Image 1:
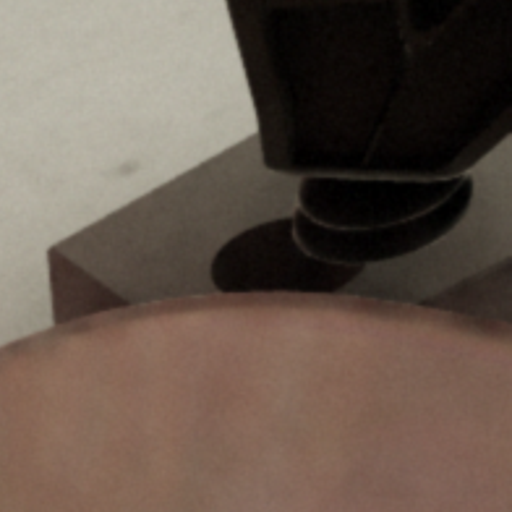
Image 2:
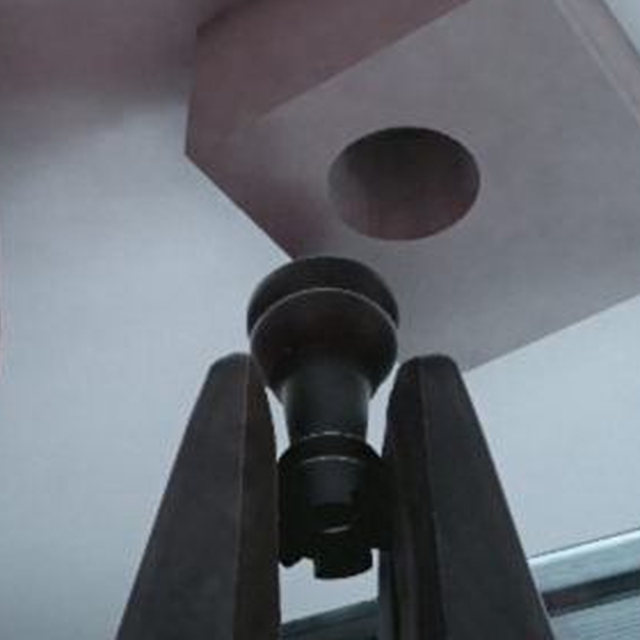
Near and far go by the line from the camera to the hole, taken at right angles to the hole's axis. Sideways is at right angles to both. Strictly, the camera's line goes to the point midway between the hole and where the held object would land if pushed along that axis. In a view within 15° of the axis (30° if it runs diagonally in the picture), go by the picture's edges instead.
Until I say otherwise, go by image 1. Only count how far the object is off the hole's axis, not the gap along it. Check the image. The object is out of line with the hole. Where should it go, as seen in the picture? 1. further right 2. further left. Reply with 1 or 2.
2
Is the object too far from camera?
No
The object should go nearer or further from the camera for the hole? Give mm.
Further, 6.4 mm.
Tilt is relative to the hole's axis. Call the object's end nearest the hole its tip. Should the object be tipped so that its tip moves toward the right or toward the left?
Its tip should move toward the left.
